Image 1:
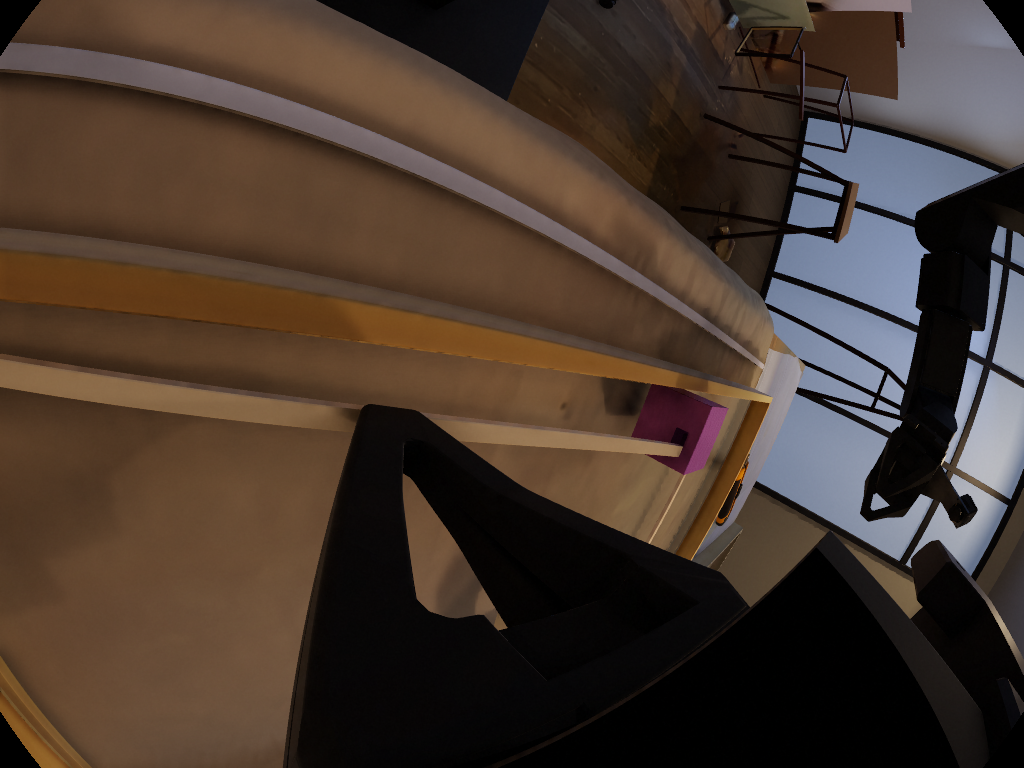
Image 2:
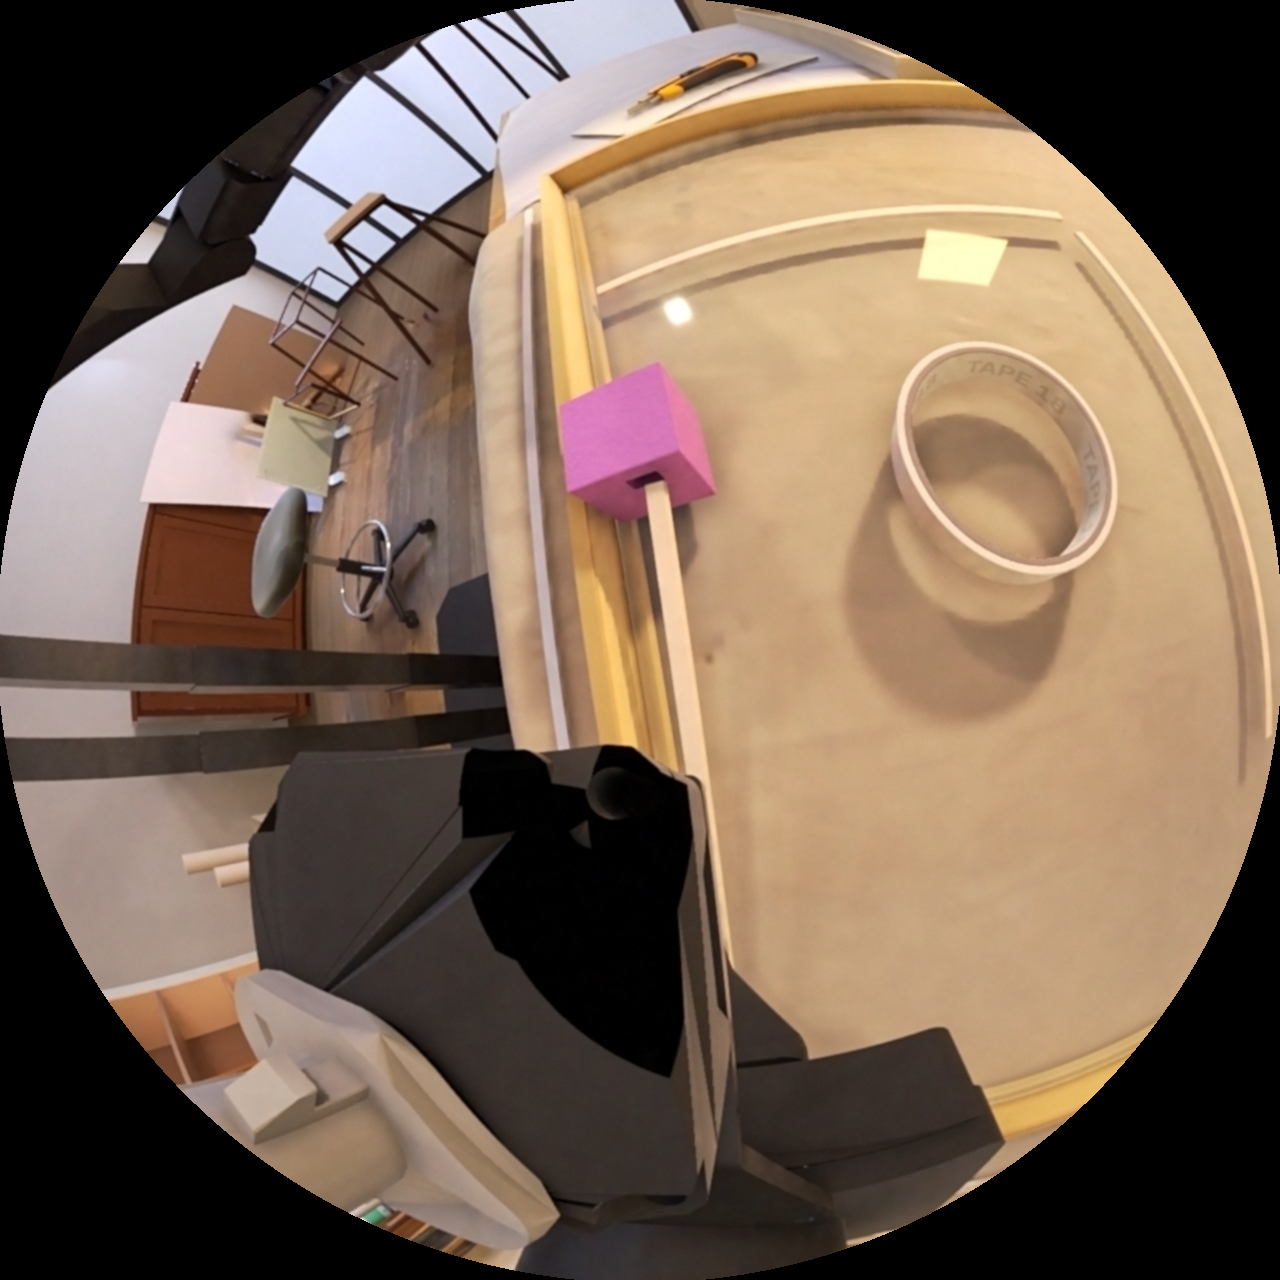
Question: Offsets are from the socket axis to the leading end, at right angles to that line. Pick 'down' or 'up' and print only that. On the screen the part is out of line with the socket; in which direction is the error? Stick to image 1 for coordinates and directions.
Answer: down

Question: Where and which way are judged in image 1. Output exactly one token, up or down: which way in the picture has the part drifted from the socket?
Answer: down

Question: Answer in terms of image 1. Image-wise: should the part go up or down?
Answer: Up

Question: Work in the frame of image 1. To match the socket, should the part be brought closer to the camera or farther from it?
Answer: Farther

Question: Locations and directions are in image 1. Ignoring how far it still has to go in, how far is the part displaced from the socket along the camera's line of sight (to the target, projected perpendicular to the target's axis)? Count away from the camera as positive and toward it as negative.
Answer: -0.7 mm

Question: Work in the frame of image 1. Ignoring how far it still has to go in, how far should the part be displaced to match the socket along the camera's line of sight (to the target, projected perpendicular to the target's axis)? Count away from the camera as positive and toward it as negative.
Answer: +0.7 mm

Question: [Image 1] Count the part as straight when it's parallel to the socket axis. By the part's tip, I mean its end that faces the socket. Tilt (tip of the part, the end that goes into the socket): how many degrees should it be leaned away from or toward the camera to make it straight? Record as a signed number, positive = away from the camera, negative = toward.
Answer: 4°

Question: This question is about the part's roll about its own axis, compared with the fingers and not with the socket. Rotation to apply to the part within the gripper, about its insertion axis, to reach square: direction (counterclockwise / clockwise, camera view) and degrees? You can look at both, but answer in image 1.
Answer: clockwise, 16°

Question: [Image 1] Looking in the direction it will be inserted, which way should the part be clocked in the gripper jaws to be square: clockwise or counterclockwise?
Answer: Clockwise

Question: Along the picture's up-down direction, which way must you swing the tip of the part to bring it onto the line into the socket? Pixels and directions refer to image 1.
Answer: Upward

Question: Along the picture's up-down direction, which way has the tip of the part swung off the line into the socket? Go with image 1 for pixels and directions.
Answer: Downward
